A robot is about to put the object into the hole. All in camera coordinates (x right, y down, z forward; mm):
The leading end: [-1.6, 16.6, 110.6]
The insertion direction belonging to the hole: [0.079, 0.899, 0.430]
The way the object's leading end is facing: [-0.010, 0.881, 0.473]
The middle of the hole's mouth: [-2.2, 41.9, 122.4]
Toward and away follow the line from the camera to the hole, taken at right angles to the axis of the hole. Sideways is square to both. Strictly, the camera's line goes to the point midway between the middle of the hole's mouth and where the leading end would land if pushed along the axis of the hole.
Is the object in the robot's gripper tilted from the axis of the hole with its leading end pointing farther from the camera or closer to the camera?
Farther
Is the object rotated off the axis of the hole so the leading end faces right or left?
Left
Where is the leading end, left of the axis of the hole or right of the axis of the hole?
Right
